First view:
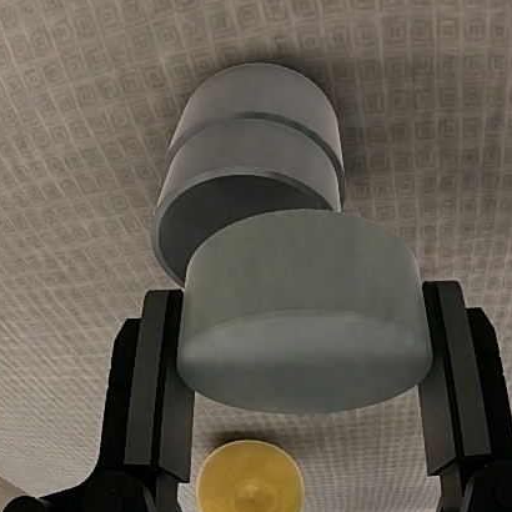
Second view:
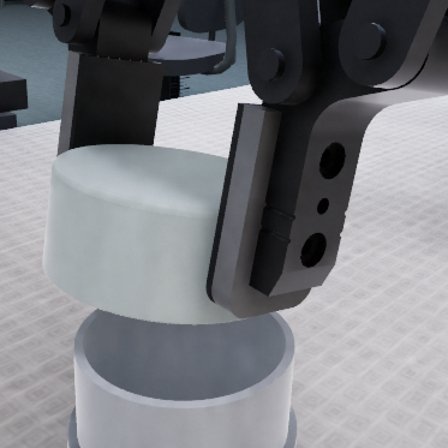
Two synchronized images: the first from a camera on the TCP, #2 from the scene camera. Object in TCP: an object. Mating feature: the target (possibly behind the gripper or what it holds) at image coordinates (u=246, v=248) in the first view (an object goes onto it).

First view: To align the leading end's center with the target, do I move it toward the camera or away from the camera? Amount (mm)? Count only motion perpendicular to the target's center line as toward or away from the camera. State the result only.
Toward, 2.6 mm

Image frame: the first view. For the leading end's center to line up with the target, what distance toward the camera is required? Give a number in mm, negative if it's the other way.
2.6
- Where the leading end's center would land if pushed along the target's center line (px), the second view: (165, 305)
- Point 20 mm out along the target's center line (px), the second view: (188, 248)
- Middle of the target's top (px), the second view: (186, 336)
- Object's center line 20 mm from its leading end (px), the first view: (304, 368)
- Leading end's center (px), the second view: (165, 270)
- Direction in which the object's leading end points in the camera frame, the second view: [-0.16, 0.96, 0.24]
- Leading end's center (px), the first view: (302, 285)

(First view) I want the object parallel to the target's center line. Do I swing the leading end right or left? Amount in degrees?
Right, 1°

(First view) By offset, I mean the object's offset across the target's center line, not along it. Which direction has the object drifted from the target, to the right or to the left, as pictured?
It has drifted to the right.
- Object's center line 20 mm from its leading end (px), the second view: (178, 182)
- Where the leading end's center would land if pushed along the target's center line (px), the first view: (302, 258)

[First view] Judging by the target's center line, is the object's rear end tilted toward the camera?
No
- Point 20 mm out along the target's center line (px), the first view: (239, 316)
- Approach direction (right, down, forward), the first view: [-0.01, -0.79, 0.61]
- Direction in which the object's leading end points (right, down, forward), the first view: [-0.02, -0.88, 0.48]
